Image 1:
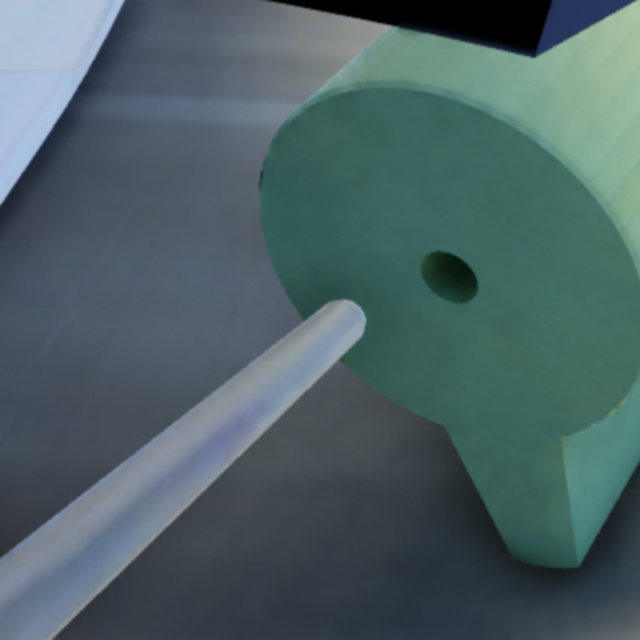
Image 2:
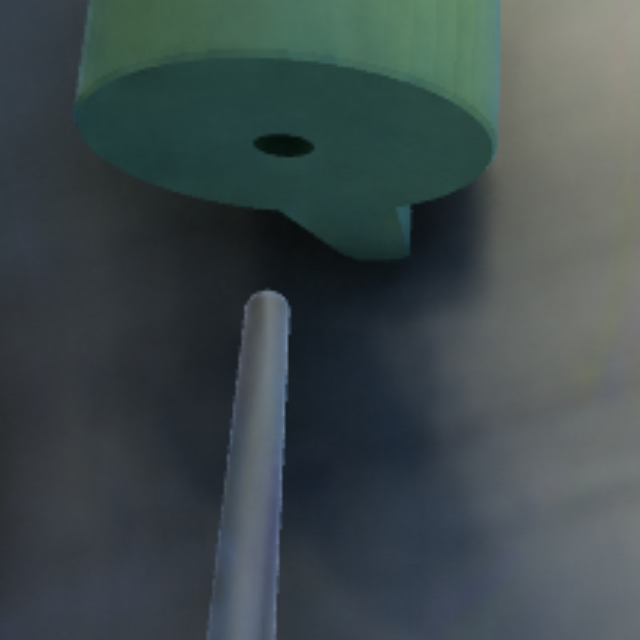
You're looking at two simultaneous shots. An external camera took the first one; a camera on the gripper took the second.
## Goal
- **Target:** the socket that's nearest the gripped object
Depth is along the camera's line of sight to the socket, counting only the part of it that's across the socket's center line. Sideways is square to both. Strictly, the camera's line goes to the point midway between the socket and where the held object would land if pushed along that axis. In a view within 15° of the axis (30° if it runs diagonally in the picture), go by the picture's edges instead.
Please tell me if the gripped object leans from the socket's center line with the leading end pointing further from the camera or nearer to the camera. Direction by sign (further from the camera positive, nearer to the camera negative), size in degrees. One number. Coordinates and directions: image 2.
10
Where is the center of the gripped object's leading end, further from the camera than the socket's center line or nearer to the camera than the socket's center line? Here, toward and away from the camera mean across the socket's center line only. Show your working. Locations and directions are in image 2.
Image 2: leading end at (268, 293), socket at (283, 145)
Image 1: leading end at (352, 313), socket at (449, 277)
Let g be the gap along the axis, d the offset away from image 2's camera, and s the offset to the right in image 2
s ≈ -0.3 mm
In image 2 it looks 13.5 mm out along the axis: 0.93 g + 0.36 d = 13.5
In image 1 it looks -4.4 mm across the axis (right is positive): 0.45 d + 0.89 s = -4.4
Solving: g = 18.1 mm, d = -9.2 mm
So: nearer
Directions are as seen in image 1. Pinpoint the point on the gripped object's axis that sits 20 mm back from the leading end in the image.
(217, 431)
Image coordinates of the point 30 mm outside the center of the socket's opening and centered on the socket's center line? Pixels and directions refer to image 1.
(282, 479)
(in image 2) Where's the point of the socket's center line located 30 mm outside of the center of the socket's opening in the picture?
(259, 441)
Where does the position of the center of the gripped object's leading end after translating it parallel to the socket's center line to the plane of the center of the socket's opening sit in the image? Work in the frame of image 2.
(284, 110)
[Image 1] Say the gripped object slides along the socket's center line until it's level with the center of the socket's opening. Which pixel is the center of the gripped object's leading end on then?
(449, 202)
